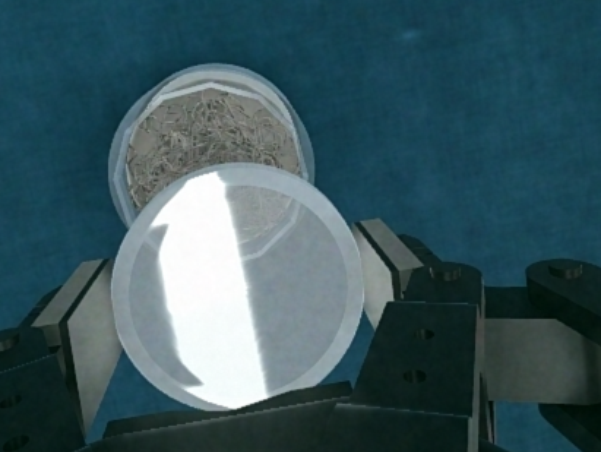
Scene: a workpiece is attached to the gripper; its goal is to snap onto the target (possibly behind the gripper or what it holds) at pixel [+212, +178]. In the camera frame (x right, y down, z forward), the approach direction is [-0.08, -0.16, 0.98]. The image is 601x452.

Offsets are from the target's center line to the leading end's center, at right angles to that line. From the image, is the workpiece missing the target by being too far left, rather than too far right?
No

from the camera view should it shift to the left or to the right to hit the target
to the left

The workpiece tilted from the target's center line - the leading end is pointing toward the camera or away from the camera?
Away

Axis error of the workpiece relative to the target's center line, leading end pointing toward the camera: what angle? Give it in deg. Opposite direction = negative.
-5

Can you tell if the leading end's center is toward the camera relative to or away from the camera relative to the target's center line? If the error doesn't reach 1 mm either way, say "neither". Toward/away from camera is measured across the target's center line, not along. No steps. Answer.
Away

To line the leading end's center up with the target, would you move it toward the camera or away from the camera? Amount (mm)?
19.8 mm toward

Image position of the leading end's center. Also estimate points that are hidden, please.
[239, 281]

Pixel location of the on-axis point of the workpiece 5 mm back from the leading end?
[240, 289]

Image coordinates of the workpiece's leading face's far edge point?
[231, 397]

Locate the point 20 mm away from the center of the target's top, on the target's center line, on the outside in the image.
[208, 202]

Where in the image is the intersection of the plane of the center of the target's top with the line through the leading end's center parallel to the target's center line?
[239, 247]

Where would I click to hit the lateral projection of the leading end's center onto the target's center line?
[207, 203]
